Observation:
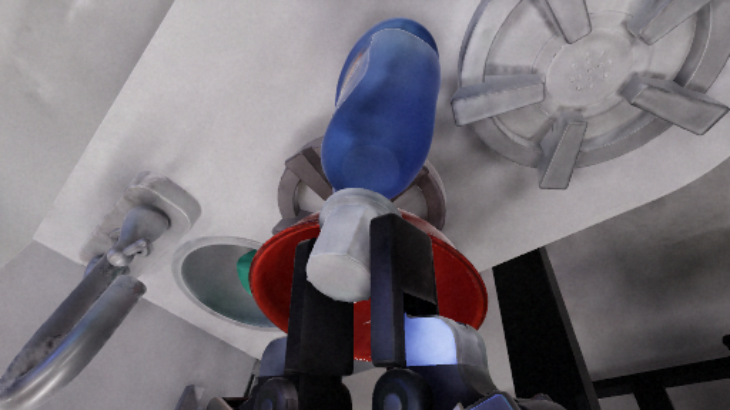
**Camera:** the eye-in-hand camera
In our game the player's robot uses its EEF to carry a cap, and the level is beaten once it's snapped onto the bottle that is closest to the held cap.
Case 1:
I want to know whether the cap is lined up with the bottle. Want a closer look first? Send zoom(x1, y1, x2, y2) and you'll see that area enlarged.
zoom(240, 70, 530, 360)
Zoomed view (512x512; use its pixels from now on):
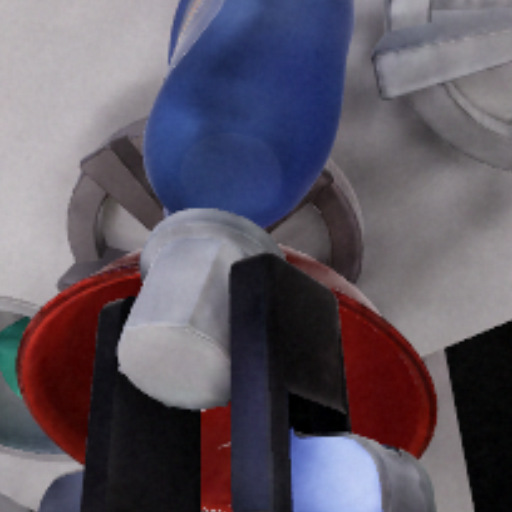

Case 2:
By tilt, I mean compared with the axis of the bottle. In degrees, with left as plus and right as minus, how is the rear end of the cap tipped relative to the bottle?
+8°

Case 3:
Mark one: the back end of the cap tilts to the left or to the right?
left

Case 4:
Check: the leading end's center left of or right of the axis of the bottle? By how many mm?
0.8 mm right

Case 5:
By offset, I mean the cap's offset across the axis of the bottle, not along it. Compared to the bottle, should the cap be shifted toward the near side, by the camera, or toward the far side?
Toward the far side, 5.1 mm.

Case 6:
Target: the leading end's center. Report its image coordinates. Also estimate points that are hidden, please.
(217, 267)

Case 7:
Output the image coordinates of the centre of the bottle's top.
(229, 179)

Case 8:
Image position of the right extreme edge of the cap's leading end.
(289, 287)

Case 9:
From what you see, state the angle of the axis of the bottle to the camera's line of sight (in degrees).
36

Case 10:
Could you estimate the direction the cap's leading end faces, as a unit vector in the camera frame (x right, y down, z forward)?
[0.25, -0.60, 0.76]

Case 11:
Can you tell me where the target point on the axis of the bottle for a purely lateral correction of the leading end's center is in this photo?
(209, 286)

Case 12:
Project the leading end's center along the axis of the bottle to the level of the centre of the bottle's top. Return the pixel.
(236, 161)
